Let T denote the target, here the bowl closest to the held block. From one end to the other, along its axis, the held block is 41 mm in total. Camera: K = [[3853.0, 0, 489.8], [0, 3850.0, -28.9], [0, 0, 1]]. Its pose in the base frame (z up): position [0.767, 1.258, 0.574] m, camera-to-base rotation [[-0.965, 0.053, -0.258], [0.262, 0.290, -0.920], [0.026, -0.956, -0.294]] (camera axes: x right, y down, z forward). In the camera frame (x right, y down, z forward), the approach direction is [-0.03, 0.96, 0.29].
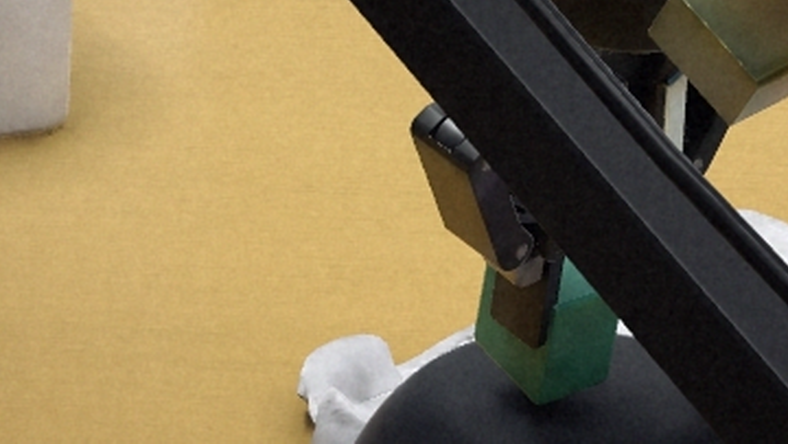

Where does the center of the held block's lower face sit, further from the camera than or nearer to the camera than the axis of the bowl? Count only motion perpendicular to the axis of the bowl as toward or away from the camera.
Nearer
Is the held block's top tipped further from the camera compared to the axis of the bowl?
No
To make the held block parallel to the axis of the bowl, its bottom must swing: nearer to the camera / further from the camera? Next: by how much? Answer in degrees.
18° nearer
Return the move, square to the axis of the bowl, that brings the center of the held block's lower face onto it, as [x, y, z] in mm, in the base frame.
[-15.4, -10.3, 0.0]
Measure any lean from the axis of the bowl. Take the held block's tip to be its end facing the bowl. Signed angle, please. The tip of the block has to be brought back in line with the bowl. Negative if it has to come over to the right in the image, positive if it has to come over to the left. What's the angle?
-7°
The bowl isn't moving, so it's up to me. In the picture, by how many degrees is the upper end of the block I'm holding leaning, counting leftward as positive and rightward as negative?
-7°
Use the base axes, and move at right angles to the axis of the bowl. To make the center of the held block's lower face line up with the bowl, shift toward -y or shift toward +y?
-y
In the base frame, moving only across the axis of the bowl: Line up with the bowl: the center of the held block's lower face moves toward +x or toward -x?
-x
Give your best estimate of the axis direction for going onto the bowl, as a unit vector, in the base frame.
[0.00, 0.00, -1.00]
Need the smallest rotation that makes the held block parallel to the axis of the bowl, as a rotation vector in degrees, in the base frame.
[19, 2, 0]
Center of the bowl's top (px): [574, 381]
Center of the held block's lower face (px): [539, 361]
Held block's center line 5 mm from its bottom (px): [541, 349]
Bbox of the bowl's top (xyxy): [434, 327, 714, 438]
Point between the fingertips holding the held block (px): [557, 312]
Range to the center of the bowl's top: 127.0 cm
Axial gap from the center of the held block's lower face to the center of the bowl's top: 12.7 mm
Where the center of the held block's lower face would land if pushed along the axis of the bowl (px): [538, 397]
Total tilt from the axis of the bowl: 19°
